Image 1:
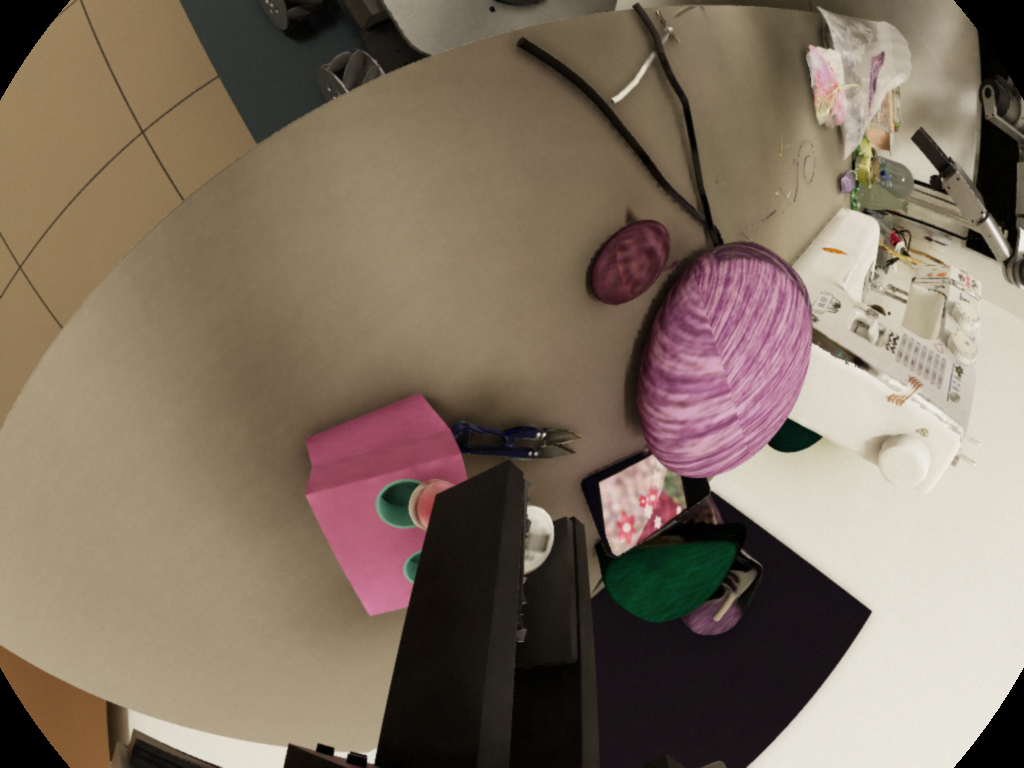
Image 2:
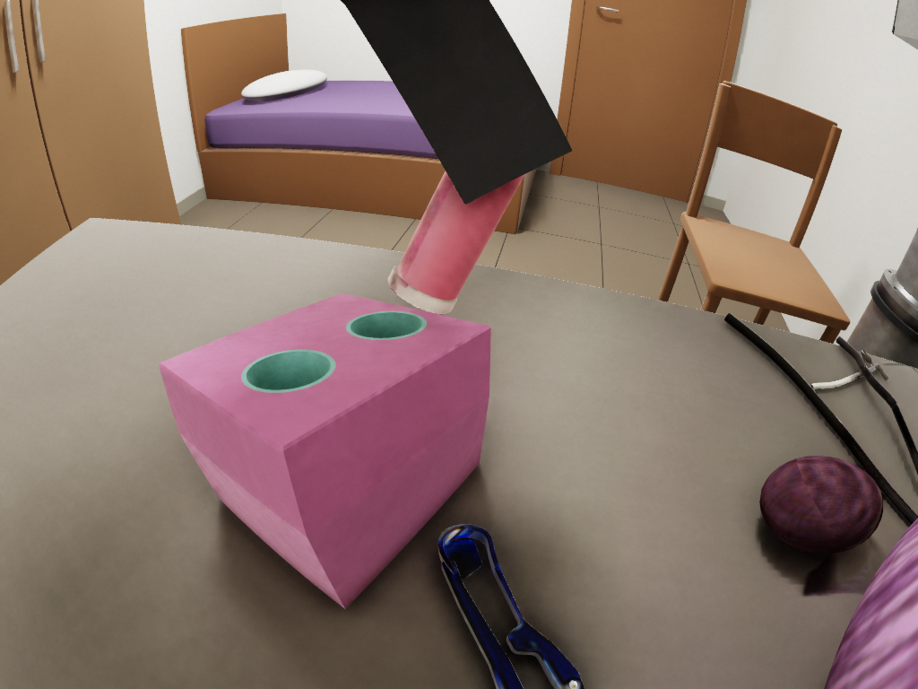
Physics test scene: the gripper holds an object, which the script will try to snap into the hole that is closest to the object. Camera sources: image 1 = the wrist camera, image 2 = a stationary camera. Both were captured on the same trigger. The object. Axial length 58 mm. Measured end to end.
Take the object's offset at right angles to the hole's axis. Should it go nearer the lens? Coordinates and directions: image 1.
No
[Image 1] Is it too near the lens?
Yes
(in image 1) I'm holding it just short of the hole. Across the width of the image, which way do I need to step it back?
To the left.
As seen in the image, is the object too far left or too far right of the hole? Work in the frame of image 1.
Too far right
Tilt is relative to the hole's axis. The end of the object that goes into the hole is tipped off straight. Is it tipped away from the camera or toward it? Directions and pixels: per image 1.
away
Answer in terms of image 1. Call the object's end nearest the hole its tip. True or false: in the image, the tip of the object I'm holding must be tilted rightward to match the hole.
True
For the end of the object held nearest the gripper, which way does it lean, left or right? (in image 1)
right
